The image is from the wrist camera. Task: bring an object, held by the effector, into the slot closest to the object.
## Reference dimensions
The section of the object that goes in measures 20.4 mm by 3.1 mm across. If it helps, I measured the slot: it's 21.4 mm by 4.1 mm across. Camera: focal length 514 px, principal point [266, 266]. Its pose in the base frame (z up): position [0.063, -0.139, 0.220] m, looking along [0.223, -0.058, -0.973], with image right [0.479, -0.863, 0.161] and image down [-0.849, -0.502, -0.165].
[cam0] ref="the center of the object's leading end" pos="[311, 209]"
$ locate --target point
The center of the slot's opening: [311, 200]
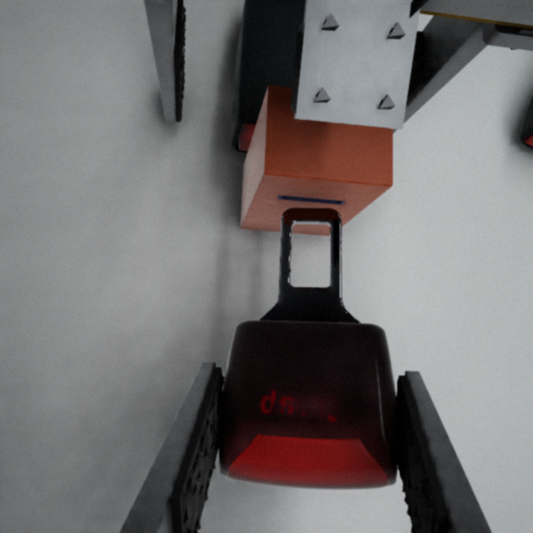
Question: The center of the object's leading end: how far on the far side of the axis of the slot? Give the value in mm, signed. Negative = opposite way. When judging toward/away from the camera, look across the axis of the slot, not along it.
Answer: -4.8
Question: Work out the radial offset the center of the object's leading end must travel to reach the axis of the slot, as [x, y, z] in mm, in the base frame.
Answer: [0.5, -0.9, -4.7]
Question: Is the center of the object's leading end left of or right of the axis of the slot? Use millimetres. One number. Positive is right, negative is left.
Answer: 0.1
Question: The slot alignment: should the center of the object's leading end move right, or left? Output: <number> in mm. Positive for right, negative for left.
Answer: -0.1
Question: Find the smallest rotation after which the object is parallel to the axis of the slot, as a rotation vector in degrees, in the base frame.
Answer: [4, -8, 2]
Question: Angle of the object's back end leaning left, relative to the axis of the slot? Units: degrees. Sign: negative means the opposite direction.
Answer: -1
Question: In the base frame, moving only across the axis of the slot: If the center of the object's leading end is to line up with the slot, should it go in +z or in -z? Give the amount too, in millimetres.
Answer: 4.7 mm -z
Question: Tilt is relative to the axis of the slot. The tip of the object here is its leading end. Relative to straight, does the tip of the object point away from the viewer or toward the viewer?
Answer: away
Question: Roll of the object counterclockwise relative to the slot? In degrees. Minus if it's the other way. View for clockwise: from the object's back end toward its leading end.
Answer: 13
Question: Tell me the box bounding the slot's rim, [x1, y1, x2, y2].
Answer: [280, 195, 342, 204]
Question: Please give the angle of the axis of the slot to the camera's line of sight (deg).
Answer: 72
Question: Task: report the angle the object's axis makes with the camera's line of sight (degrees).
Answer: 64
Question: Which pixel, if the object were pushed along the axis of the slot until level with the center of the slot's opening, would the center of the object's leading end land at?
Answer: [311, 195]
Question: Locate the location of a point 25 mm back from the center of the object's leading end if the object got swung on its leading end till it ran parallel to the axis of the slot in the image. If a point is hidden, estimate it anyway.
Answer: [309, 281]
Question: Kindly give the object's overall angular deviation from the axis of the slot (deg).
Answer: 10
